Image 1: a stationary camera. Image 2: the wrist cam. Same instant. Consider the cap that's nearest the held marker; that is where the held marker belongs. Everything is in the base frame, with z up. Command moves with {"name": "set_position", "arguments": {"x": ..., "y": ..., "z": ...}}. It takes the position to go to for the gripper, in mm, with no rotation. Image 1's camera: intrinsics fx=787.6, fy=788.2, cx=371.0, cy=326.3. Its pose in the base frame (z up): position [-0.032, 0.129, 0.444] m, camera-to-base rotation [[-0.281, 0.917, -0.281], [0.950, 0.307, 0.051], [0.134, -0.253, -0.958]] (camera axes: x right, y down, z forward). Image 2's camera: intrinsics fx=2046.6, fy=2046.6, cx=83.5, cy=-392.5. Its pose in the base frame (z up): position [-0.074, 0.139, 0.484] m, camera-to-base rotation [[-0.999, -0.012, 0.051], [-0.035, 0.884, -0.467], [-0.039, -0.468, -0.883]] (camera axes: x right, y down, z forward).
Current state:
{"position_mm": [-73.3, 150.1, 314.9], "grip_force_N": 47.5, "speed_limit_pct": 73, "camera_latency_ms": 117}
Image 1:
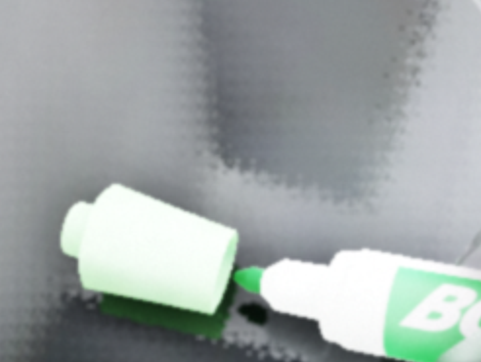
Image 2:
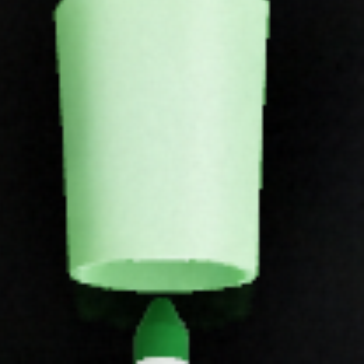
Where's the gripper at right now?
[-73.3, 150.1, 314.9]
